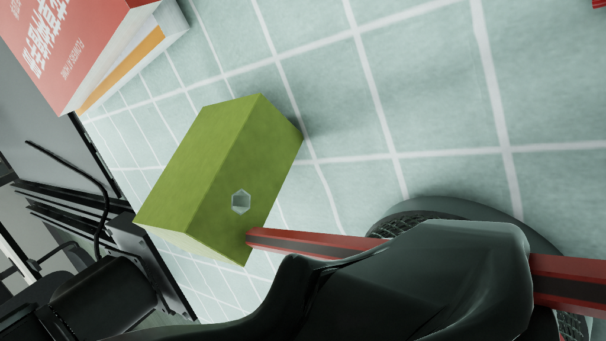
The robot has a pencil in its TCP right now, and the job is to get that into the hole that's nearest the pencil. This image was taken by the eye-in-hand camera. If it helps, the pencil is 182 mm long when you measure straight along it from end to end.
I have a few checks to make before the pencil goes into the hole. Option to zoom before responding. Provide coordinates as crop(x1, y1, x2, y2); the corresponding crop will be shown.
crop(190, 170, 330, 310)
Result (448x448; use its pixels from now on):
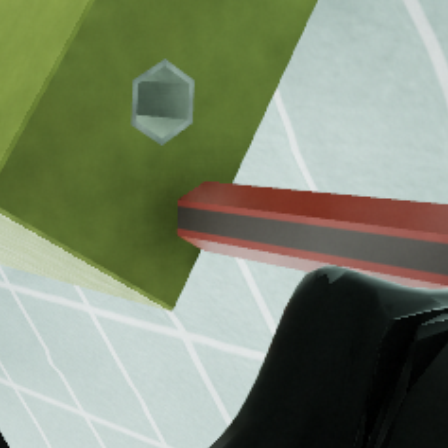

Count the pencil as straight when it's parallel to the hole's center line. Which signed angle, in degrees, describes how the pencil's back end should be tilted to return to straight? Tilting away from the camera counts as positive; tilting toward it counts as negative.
+12°

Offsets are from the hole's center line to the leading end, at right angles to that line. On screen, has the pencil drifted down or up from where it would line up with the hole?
Down

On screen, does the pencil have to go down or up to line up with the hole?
Up

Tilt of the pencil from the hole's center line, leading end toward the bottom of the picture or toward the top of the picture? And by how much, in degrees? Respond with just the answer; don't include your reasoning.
2 deg down

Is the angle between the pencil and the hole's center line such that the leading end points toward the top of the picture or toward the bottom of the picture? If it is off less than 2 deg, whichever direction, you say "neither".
neither

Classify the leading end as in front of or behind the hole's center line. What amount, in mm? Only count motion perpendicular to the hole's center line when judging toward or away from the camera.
3.1 mm behind

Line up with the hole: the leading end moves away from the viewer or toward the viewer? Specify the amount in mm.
3.1 mm toward
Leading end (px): x=205, y=216
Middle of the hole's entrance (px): x=163, y=102
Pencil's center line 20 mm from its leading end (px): x=291, y=228
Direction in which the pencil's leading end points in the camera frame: [-0.54, 0.08, 0.84]
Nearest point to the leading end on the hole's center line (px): x=199, y=104
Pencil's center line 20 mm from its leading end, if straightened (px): x=323, y=237
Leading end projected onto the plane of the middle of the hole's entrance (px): x=169, y=209
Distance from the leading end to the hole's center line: 12.9 mm
